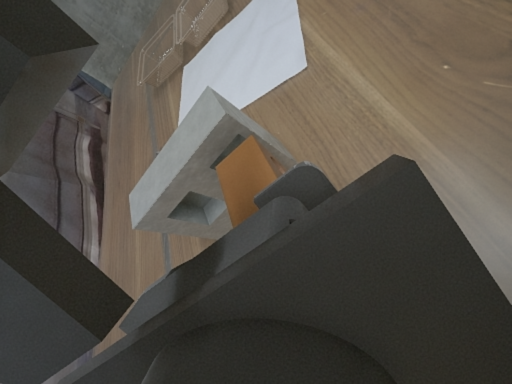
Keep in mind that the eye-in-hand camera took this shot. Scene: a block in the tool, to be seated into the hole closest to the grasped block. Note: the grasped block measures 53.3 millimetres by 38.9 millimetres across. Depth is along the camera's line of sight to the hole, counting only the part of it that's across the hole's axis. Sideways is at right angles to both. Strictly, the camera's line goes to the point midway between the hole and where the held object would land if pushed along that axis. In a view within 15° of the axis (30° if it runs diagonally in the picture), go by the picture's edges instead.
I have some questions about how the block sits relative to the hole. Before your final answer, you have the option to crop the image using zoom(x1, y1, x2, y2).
zoom(160, 80, 310, 230)
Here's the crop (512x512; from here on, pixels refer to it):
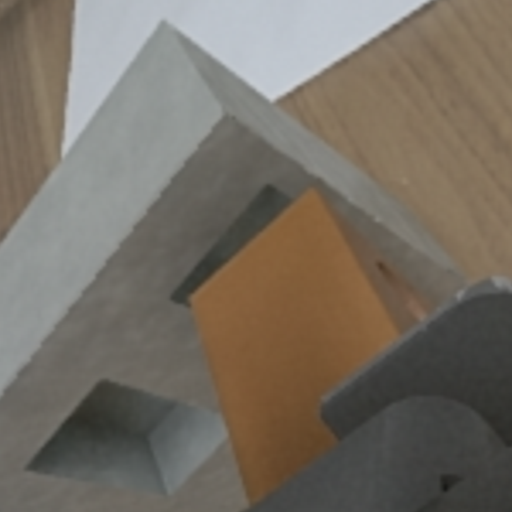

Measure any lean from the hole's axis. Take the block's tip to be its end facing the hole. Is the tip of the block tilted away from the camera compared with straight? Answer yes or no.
yes

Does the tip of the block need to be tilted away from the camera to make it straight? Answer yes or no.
no

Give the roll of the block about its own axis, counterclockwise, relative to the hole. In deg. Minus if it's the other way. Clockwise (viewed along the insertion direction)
-7.0

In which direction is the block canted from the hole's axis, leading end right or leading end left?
right

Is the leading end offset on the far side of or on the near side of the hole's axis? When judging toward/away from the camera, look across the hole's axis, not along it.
near side

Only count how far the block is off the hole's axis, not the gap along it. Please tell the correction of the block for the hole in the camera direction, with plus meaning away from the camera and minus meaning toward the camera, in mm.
+9 mm
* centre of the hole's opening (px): [288, 280]
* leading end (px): [318, 301]
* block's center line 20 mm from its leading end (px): [344, 352]
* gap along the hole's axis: 20 mm
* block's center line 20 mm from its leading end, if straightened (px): [353, 357]
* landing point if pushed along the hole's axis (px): [287, 251]
